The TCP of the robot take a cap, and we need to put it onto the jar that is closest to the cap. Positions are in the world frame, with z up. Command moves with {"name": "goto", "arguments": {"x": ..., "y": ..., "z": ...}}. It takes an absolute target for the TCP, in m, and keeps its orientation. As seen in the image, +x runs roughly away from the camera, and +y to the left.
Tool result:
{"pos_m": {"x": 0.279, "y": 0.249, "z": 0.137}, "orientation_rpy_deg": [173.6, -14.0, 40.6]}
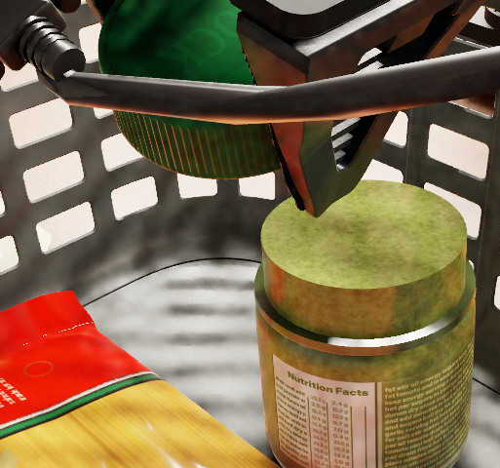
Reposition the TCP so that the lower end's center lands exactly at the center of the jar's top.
{"name": "goto", "arguments": {"x": 0.276, "y": 0.216, "z": 0.090}}

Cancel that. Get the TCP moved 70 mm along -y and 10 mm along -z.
{"name": "goto", "arguments": {"x": 0.279, "y": 0.179, "z": 0.127}}
